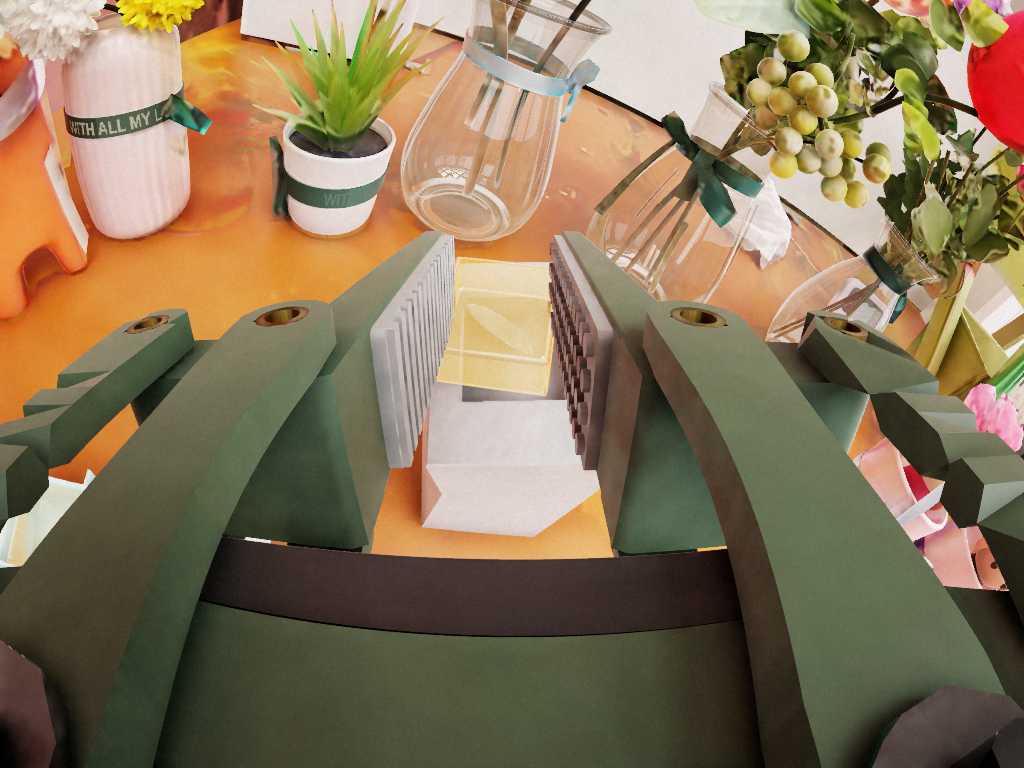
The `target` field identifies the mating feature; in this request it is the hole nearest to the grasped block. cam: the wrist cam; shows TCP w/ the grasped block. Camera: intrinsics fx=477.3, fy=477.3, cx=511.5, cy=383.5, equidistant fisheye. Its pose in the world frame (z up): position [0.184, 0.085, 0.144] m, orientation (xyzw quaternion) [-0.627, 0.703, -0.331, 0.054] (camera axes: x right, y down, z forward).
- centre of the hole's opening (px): (516, 345)
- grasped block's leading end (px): (499, 338)
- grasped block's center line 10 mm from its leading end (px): (499, 317)
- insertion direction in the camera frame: [-0.01, 0.44, 0.90]
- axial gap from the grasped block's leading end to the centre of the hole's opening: 1.3 mm
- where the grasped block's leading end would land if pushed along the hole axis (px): (499, 341)
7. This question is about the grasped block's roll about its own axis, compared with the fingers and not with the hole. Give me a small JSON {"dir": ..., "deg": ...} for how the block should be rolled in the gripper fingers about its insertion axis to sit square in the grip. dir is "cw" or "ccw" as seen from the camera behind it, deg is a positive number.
{"dir": "ccw", "deg": 8}
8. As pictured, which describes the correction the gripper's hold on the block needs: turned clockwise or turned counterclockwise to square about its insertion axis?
It needs to be turned counterclockwise.
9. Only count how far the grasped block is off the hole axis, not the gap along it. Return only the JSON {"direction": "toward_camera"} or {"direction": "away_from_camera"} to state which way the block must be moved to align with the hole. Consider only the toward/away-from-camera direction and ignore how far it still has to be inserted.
{"direction": "toward_camera"}
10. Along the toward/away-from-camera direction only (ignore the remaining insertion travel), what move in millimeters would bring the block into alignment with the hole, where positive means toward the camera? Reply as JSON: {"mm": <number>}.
{"mm": 1.5}
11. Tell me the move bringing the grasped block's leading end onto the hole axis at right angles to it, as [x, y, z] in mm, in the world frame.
[-2.4, -3.9, 1.3]
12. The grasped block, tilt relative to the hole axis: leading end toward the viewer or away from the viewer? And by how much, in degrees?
toward, 1 degree
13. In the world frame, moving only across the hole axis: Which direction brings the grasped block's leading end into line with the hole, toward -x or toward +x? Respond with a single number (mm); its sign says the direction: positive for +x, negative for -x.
-2.4
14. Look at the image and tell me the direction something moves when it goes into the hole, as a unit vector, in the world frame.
[0.07, -0.35, -0.93]
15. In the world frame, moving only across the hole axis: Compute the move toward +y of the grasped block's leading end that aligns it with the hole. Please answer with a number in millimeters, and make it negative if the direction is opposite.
-3.9
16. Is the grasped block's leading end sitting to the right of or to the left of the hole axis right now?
left
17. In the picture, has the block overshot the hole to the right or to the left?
It has overshot to the left.
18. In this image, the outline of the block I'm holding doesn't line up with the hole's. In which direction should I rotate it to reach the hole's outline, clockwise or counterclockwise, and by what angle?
Counterclockwise, 10°.
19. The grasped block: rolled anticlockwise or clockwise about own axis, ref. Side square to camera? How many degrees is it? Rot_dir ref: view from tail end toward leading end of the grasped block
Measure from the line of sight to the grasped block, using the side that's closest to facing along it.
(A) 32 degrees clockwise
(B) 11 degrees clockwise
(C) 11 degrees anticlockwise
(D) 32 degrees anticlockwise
B
